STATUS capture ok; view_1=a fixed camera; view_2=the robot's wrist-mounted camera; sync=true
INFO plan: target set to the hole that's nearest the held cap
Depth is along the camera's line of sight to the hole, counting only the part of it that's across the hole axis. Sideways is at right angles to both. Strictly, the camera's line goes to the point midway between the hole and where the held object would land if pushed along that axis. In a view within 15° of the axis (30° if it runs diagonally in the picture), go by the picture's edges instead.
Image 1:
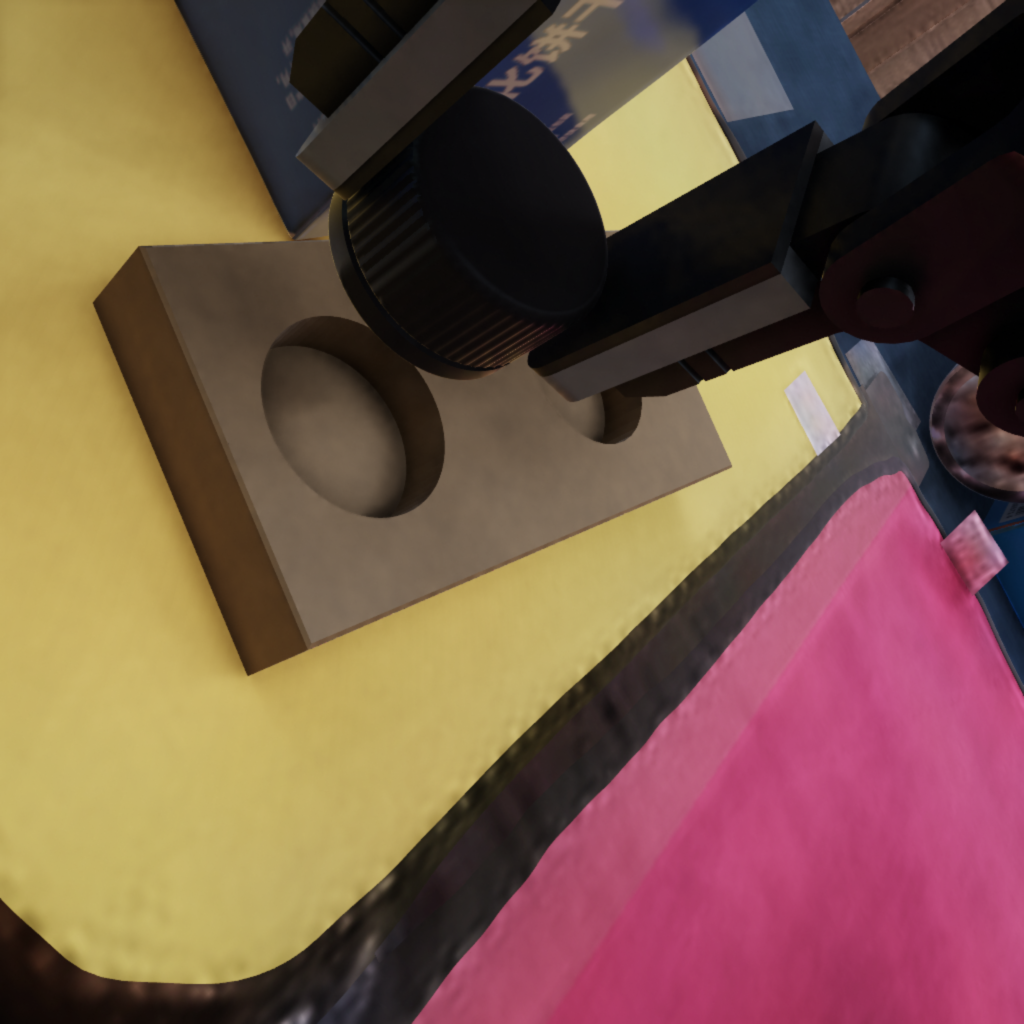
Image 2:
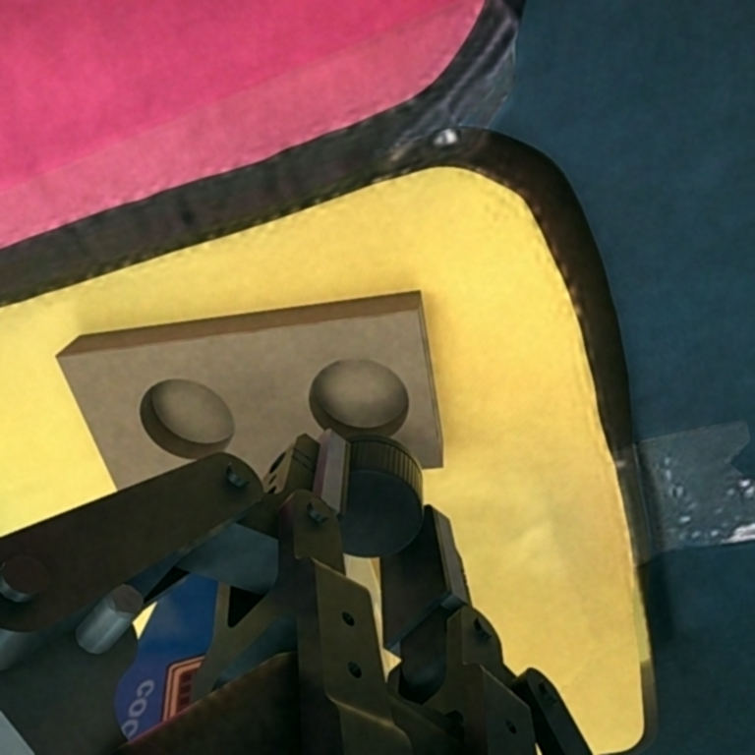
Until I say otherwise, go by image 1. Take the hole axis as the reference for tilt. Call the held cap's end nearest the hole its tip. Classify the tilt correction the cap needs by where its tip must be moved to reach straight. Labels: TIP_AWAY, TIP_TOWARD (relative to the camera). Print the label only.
TIP_TOWARD
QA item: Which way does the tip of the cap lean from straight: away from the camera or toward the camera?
The tip leans 3° away from the camera.
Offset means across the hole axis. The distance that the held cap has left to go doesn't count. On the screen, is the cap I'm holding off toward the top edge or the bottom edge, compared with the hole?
top
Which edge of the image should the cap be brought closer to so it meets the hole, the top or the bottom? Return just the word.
bottom
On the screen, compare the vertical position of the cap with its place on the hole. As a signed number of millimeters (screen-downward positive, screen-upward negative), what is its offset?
-9.8 mm
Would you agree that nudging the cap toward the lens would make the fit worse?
Yes
